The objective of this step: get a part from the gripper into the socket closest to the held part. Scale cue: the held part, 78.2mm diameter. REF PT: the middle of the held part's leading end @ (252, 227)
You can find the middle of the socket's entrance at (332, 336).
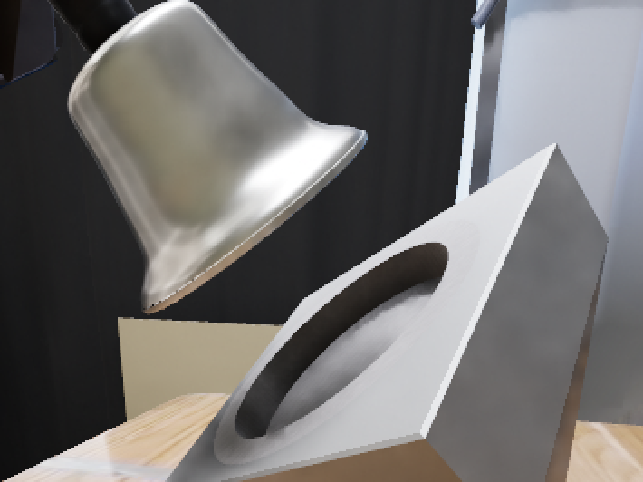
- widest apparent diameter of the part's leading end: 283 px
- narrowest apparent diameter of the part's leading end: 27 px
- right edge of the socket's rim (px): (437, 242)
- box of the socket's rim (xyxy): [235, 242, 447, 438]
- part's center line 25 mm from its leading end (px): (192, 144)
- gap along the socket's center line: 36.4 mm
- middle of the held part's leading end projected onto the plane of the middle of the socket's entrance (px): (334, 322)

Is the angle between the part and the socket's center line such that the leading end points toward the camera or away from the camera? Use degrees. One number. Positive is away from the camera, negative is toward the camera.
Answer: 3

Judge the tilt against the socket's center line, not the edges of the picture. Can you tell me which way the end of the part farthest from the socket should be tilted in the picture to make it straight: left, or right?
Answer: Left

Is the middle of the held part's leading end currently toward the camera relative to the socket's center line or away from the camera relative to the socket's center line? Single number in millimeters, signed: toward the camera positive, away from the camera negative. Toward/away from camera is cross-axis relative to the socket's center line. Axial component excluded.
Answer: -11.1

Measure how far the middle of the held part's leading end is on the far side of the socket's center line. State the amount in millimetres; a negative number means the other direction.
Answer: 11.1

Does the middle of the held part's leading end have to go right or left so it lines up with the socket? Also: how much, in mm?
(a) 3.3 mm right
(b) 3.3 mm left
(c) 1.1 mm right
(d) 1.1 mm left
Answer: b

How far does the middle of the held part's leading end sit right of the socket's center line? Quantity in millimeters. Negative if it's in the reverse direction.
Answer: 3.3
